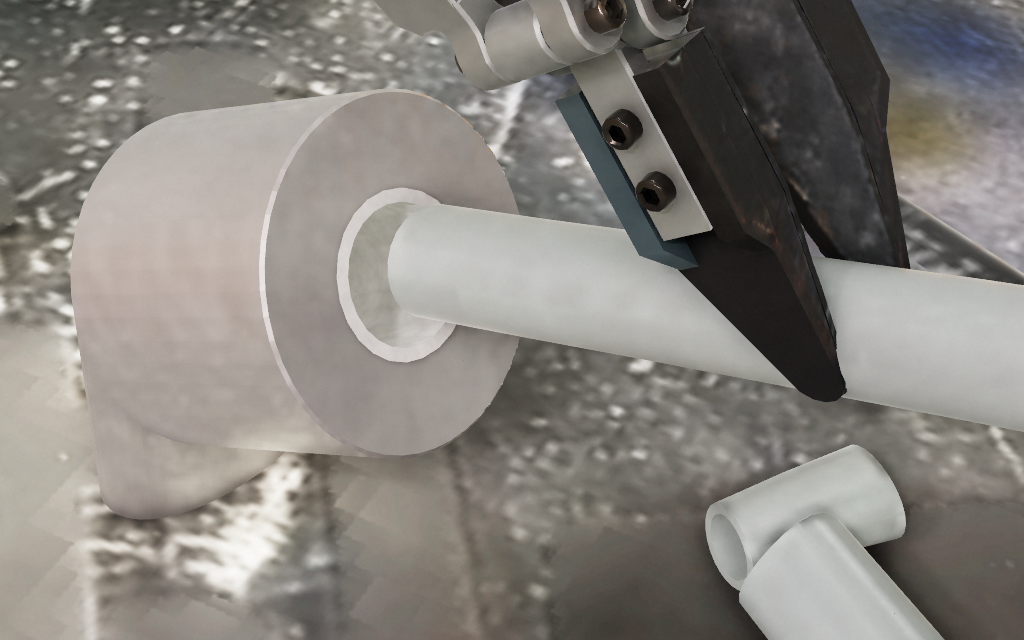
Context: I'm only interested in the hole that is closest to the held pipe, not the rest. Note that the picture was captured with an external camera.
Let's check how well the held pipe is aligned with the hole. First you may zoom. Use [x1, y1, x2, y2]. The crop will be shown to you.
[340, 0, 820, 480]
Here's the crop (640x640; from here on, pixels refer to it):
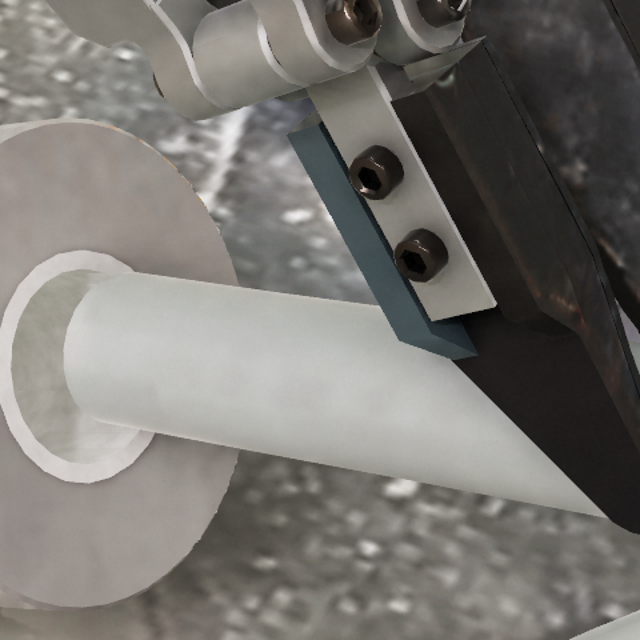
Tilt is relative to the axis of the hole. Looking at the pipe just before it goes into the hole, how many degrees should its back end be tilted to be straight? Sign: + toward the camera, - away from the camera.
+5°
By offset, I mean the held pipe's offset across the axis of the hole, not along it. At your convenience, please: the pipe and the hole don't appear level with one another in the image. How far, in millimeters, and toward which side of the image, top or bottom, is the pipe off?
Toward the top, 2.4 mm
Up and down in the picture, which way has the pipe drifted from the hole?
Up
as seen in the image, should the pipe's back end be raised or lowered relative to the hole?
it should be raised.
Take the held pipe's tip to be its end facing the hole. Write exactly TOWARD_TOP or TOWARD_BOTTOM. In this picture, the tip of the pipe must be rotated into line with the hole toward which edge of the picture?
TOWARD_BOTTOM
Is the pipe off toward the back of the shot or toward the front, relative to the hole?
Toward the back
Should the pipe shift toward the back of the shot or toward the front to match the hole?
Toward the front
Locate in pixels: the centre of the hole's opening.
[86, 365]
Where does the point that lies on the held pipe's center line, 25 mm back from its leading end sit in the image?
[267, 370]
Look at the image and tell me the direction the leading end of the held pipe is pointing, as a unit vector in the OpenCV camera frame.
[-0.79, -0.14, 0.60]
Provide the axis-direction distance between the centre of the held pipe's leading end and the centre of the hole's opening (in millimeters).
3.9 mm
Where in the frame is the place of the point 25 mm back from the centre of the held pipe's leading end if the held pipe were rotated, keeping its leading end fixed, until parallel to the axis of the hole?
[256, 341]
